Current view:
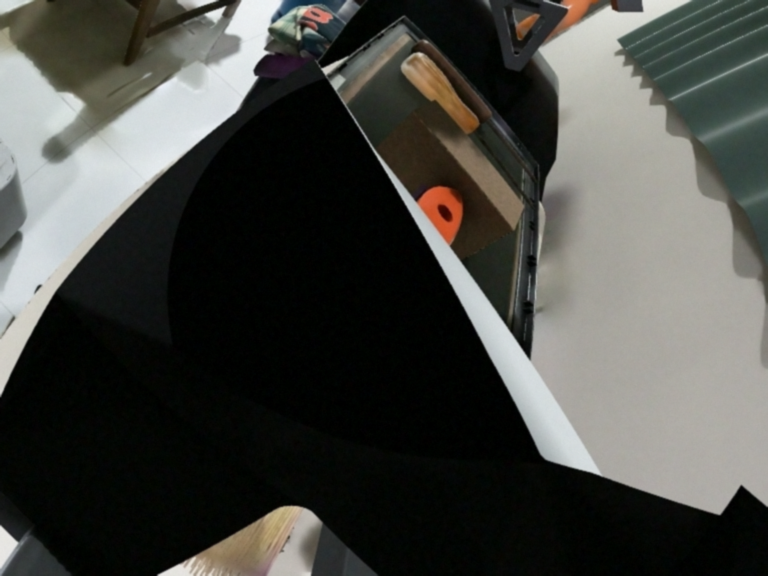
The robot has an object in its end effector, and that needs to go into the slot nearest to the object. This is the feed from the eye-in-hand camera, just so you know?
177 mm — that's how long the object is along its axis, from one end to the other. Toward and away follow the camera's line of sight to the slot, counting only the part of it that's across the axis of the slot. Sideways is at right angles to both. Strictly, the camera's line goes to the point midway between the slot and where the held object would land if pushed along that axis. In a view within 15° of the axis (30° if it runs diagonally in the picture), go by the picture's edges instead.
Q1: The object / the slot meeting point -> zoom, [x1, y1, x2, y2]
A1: [400, 110, 540, 250]
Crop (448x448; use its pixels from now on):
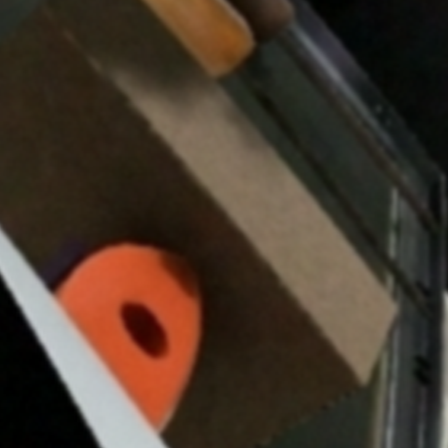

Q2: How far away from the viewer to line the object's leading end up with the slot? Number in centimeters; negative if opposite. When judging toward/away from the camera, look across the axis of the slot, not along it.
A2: 1.53

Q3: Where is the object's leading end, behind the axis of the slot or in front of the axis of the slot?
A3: In front

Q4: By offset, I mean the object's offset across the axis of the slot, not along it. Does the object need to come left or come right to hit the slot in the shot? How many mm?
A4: Left, 3.1 mm

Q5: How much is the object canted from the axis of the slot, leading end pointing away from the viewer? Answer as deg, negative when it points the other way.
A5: -0.9

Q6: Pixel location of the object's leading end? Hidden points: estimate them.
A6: (176, 277)

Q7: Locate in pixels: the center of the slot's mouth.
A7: (108, 327)

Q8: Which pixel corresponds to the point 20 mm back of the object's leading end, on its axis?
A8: (125, 335)

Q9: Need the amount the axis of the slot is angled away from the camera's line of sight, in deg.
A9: 35.1 degrees

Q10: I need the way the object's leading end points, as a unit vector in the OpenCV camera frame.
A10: [0.49, -0.58, 0.65]

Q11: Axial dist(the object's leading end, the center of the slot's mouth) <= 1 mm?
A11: Yes

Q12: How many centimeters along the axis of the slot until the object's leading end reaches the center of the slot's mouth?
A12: 0.01 cm

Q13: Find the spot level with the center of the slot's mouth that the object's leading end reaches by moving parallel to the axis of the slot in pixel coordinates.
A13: (176, 277)
